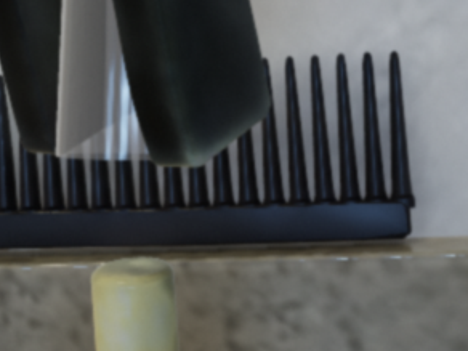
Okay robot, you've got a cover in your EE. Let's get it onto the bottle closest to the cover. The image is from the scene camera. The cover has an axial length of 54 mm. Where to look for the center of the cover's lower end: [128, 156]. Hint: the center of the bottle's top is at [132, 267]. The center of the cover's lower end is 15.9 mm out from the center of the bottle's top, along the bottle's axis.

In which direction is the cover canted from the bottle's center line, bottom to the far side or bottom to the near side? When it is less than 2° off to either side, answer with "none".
near side

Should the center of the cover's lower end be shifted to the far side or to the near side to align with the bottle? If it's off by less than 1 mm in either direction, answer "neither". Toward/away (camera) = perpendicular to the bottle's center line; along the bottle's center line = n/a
near side

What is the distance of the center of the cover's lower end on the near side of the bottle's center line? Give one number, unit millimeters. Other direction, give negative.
-2.4

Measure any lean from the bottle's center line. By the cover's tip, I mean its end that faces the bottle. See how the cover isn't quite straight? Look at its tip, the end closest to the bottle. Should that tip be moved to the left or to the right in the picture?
Right

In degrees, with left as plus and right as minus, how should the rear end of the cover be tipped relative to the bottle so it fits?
+5.0°
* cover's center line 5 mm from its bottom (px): [129, 122]
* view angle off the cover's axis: 87.3°
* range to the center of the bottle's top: 14.5 cm
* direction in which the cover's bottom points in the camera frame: [-0.01, 1.00, -0.08]
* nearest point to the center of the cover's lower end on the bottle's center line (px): [124, 160]
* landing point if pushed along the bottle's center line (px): [136, 262]
